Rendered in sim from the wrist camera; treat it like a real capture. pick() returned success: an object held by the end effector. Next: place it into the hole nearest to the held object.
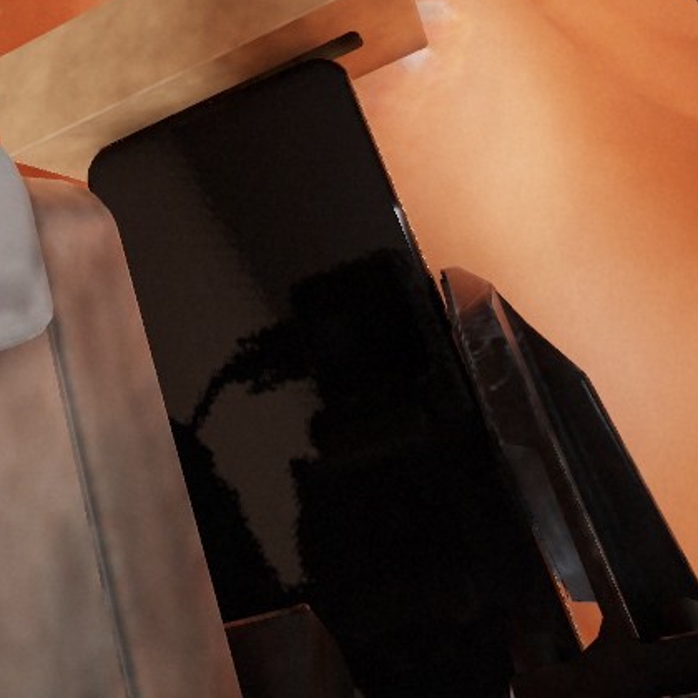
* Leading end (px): x=207, y=106
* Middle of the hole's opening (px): x=227, y=99
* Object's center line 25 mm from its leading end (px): x=235, y=199
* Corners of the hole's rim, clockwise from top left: x=94, y=151, x=356, y=28, x=365, y=45, x=117, y=159
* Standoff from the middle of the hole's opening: 1.2 mm
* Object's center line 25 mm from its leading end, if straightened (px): x=235, y=198
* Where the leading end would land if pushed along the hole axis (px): x=206, y=102
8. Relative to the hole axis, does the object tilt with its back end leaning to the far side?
Yes
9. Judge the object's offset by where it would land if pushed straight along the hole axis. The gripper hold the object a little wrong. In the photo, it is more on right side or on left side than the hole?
Left side
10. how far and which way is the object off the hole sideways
5.4 mm left
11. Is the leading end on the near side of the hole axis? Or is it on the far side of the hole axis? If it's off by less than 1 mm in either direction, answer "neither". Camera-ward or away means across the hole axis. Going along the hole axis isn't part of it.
Near side
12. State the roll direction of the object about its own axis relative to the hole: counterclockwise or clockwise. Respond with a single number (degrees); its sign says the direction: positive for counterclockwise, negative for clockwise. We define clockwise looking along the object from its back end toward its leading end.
-1.2
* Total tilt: 3.2 degrees
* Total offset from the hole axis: 5.9 mm
